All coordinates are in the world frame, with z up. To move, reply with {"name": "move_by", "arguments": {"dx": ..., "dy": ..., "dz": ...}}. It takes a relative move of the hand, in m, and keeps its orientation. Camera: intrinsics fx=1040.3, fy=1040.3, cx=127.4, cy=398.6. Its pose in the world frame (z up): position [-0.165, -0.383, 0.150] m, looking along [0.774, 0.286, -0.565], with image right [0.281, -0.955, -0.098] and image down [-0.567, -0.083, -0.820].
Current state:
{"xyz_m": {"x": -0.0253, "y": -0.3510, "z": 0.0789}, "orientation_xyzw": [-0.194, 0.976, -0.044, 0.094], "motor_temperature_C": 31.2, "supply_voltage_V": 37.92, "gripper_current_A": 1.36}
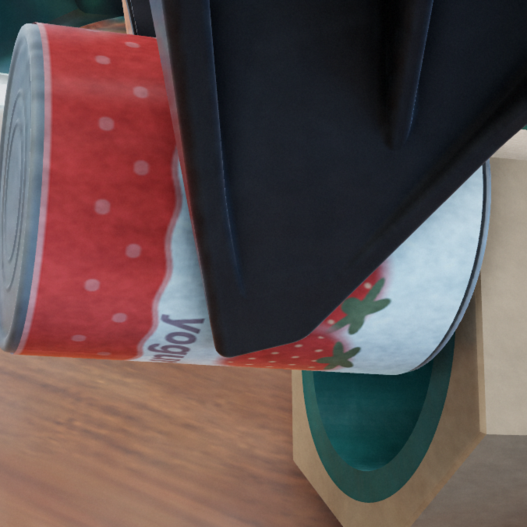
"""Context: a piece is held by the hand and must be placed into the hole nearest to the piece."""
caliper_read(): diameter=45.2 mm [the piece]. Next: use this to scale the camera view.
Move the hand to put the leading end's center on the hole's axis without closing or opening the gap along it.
{"name": "move_by", "arguments": {"dx": 0.0101, "dy": 0.0125, "dz": -0.0260}}
